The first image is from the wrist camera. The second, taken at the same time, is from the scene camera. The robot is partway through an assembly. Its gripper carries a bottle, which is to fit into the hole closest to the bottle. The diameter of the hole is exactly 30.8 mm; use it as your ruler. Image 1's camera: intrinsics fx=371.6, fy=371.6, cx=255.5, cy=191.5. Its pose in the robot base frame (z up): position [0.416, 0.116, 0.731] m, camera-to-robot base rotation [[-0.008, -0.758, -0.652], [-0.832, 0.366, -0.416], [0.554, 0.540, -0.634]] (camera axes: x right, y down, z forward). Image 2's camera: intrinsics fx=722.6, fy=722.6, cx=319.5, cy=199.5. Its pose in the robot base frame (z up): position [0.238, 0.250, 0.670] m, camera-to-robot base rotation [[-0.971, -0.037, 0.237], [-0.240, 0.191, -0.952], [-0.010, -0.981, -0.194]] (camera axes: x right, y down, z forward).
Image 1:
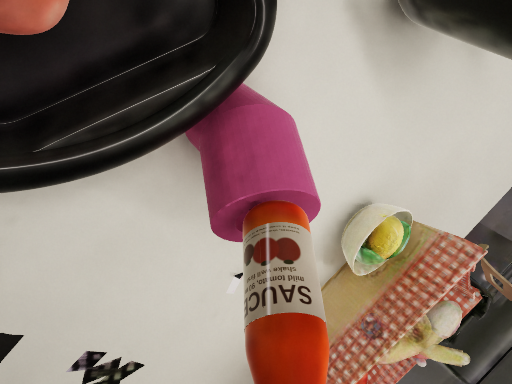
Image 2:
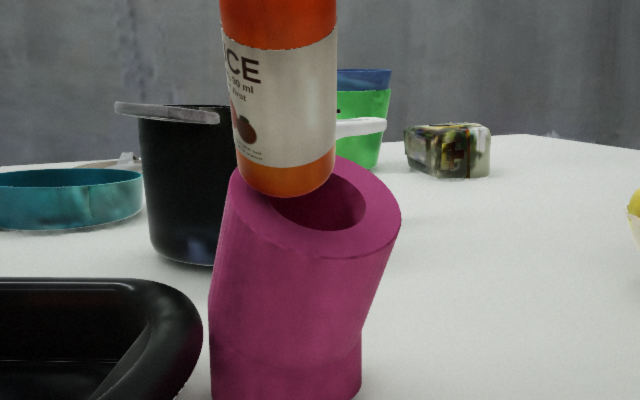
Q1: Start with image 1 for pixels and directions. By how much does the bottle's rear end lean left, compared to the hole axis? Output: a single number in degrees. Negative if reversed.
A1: 7
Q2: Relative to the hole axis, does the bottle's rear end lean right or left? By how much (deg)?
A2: 7° left
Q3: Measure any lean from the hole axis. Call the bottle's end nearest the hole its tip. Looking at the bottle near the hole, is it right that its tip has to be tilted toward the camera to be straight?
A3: Yes
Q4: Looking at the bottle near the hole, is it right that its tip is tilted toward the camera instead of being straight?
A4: No
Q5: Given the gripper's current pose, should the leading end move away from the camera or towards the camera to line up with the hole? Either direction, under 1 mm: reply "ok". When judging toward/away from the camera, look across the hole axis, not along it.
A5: Away
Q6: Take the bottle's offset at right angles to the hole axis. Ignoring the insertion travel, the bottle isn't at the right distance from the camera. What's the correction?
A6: Move it farther from the camera.
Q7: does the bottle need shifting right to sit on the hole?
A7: no
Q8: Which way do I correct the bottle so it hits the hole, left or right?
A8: left
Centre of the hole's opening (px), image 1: [266, 219]
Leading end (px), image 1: [274, 215]
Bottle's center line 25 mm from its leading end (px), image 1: [279, 264]
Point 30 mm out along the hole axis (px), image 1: [280, 280]
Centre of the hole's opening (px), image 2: [316, 197]
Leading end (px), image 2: [287, 173]
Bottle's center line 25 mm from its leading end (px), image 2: [283, 105]
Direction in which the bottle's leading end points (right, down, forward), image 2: [0.01, 0.73, 0.69]
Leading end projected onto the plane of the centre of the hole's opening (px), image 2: [284, 183]
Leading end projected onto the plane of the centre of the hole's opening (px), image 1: [272, 208]
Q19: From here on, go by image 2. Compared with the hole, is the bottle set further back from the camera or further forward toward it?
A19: Further back
